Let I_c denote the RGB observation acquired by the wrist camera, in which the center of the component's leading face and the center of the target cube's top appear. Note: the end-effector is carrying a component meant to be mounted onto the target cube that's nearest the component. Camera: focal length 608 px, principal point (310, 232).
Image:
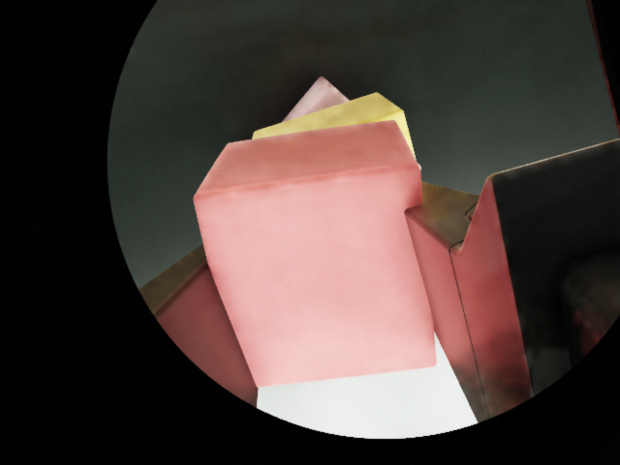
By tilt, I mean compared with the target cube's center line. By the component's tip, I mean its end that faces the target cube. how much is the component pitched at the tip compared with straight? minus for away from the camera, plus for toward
+2°
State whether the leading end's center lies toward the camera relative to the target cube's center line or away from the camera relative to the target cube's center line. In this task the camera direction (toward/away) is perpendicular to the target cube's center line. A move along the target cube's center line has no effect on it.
Toward
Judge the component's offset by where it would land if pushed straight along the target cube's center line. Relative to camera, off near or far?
Near
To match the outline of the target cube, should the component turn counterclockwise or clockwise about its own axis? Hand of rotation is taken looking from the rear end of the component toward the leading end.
Counterclockwise
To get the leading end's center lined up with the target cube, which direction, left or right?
Right
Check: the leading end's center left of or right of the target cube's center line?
Left
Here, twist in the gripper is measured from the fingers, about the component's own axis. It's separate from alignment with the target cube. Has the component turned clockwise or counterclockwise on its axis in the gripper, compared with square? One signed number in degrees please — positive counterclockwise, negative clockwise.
-9
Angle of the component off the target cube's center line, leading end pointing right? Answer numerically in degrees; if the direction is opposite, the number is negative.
5
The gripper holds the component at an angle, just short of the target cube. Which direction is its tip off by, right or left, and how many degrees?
Right, 5 degrees
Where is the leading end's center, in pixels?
(321, 212)
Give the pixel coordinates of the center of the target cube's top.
(347, 207)
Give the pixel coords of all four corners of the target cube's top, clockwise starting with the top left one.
(245, 157), (403, 107), (441, 254), (295, 299)
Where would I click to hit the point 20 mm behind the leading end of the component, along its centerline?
(321, 250)
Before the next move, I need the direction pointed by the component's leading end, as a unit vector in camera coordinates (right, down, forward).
[0.02, -0.38, 0.93]
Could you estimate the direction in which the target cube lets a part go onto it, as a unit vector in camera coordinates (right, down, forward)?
[-0.05, -0.32, 0.95]
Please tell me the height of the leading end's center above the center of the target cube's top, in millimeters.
4
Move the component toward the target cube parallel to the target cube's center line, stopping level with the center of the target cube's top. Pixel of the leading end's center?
(320, 207)
